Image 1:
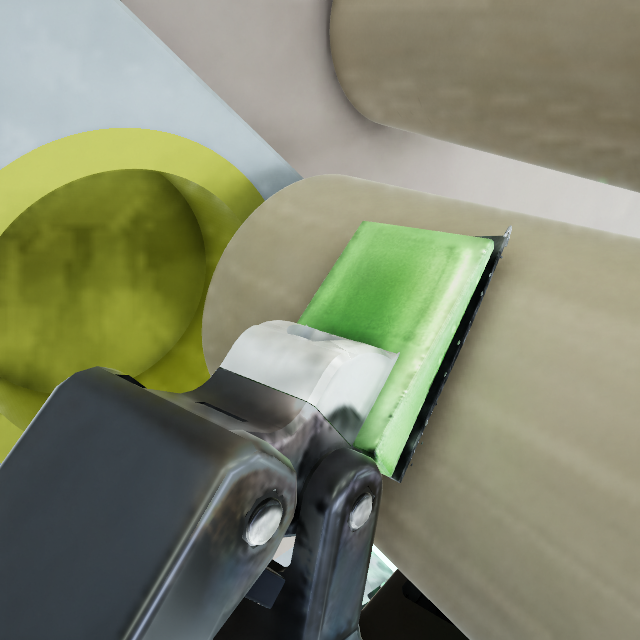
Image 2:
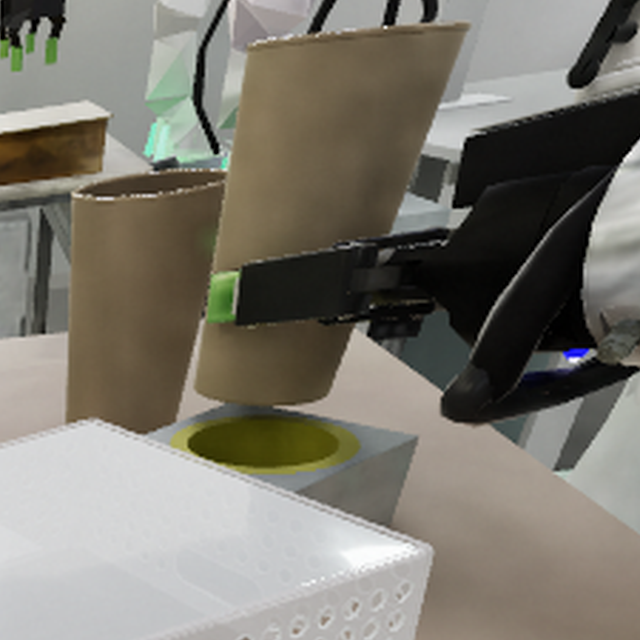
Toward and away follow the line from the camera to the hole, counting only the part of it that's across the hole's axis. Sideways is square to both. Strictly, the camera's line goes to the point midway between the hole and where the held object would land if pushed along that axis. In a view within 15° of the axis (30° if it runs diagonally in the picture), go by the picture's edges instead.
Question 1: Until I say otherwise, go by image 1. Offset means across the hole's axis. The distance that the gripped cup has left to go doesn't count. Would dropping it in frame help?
Yes
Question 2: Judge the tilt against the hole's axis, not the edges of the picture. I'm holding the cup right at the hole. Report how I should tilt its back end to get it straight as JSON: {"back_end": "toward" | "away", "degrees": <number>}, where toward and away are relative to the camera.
{"back_end": "toward", "degrees": 6.1}
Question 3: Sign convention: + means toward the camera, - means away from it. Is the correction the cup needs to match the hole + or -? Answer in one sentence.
The correction is +.
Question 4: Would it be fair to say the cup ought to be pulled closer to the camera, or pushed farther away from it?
pulled
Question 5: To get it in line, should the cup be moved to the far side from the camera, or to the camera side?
To the camera side, 30 mm.
